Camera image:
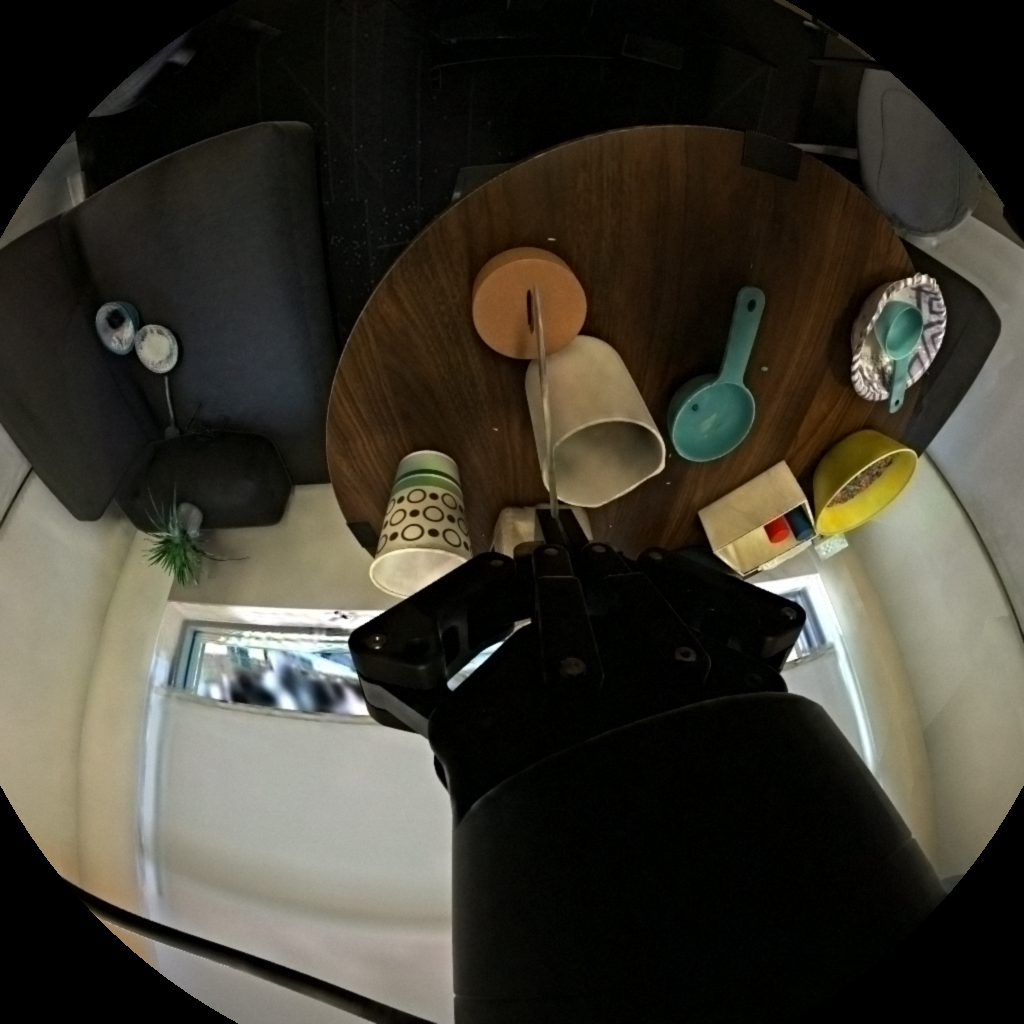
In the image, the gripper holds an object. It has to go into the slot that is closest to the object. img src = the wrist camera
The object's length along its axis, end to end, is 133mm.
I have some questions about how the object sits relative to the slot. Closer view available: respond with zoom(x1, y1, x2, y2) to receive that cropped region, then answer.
zoom(350, 120, 710, 480)
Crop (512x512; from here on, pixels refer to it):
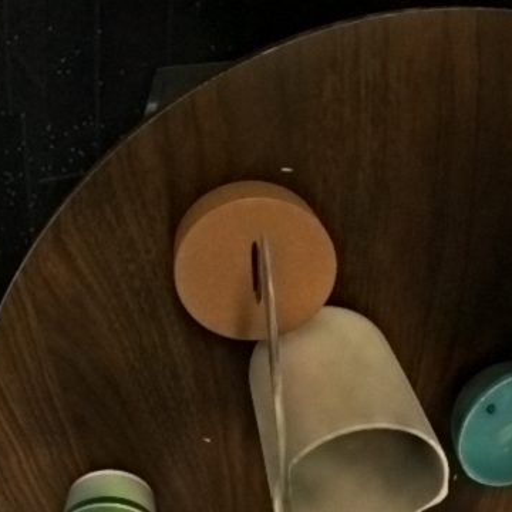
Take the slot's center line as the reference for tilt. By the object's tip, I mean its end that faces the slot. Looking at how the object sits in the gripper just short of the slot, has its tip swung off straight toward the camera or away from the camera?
Its tip has swung 23° toward the camera.
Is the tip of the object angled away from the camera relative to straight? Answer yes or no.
no
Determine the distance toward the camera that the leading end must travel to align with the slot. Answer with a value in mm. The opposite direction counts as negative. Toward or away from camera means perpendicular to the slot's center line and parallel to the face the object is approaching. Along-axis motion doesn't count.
-22.1
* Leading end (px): (264,259)
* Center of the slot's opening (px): (256,273)
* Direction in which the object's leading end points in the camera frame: [-0.05, -0.98, 0.21]
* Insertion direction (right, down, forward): [-0.09, -0.80, 0.59]
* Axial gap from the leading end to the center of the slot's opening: 35.9 mm
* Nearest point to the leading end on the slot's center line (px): (268,311)
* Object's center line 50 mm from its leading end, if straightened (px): (286,325)
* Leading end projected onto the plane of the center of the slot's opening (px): (252,227)
